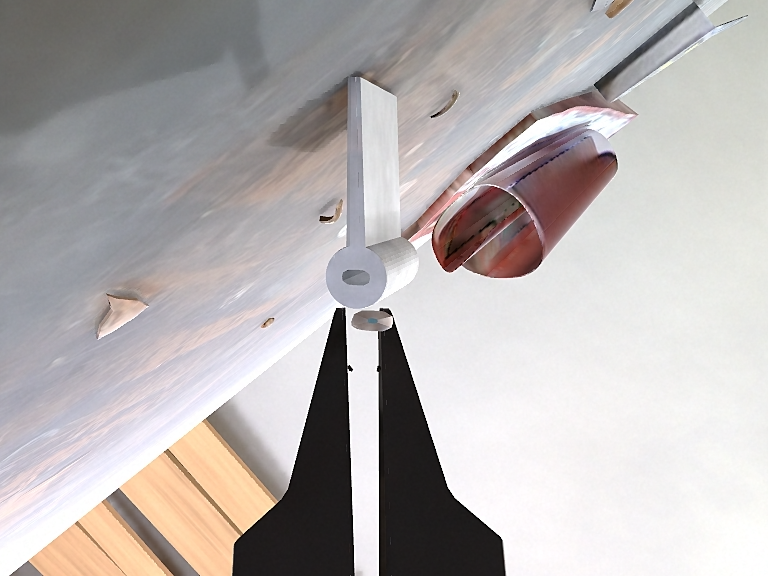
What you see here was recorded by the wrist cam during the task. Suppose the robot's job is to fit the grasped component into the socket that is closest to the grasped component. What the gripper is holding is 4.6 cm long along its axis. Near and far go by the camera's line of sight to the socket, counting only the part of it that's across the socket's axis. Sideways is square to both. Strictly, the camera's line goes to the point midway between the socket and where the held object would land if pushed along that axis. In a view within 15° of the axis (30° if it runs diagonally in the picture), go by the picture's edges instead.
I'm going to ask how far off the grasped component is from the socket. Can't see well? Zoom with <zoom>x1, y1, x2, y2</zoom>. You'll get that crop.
<zoom>250, 160, 520, 430</zoom>
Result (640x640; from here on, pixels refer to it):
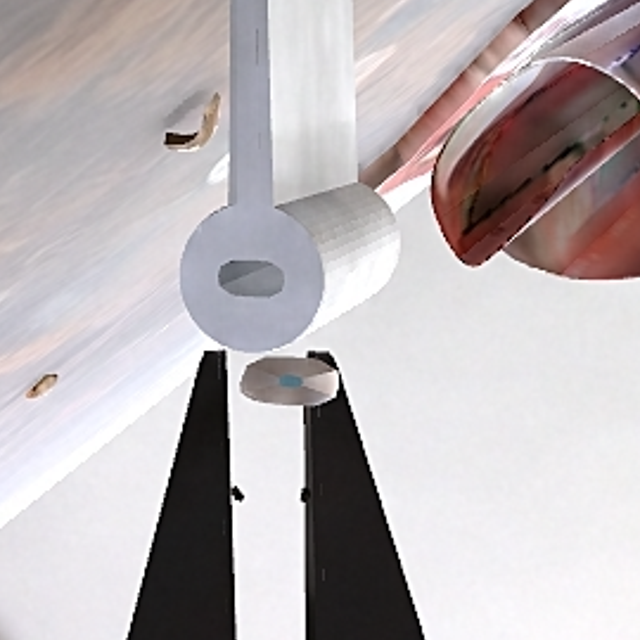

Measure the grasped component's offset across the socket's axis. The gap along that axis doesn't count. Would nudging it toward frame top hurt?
No

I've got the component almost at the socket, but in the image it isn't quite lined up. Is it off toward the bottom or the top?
bottom

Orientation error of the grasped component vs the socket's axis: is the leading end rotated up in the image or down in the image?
Down

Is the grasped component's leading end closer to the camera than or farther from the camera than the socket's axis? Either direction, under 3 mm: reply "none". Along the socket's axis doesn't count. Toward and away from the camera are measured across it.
Closer

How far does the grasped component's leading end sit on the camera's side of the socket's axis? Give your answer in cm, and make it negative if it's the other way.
+0.4

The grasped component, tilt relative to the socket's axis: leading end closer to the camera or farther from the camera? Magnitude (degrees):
19° farther

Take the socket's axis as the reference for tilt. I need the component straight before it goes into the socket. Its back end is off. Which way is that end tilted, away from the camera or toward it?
Toward the camera.
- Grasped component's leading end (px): (272, 386)
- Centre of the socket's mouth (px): (251, 278)
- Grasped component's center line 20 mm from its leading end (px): (278, 383)
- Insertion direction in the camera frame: [0.23, -0.13, 0.97]
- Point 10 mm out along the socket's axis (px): (216, 293)
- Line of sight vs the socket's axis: 17°
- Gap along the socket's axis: 2.3 cm
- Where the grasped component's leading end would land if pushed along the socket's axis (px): (343, 339)
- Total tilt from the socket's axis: 19°
